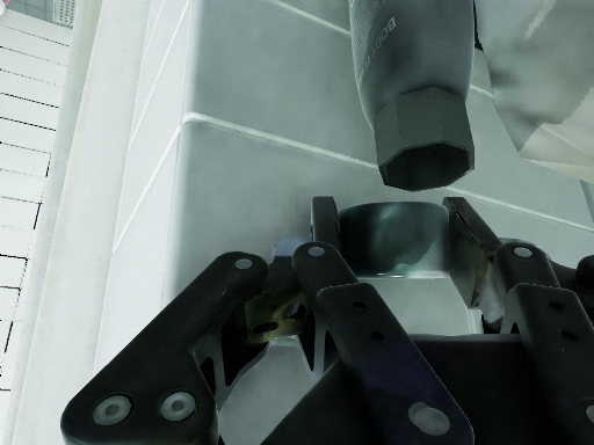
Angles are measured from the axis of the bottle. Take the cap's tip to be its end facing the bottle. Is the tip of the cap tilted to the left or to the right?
The tip is tilted to the right.
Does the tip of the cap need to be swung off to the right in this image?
No.
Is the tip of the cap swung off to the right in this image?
Yes.
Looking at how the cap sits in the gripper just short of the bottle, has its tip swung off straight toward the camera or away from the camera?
Its tip has swung 18° toward the camera.
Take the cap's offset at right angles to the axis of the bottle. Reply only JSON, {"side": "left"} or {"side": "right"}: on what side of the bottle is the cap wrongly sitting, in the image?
{"side": "left"}
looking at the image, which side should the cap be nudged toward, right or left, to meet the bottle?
right
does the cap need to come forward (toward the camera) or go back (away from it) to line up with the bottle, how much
forward, 7 mm
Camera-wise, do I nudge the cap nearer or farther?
nearer
